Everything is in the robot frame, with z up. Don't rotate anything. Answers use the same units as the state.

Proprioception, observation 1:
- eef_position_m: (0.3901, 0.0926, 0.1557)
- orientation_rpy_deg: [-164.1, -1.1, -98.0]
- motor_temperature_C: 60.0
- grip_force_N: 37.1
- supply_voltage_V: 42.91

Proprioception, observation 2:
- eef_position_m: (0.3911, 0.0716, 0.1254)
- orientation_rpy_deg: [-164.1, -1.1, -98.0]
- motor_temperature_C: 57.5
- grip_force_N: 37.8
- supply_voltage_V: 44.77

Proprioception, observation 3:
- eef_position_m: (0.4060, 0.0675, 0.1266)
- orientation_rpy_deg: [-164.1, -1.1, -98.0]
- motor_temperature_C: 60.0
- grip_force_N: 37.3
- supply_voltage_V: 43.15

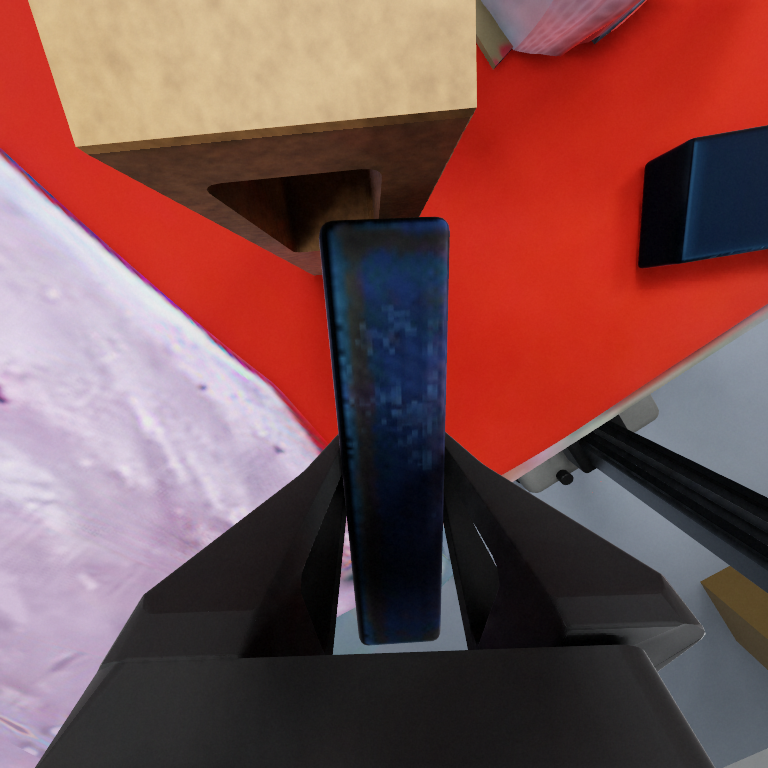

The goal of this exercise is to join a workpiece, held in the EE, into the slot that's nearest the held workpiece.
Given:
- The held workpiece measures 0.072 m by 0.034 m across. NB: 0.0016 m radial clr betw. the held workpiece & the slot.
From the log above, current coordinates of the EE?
(0.4060, 0.0675, 0.1266)
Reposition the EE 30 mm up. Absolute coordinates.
(0.4060, 0.0675, 0.1566)
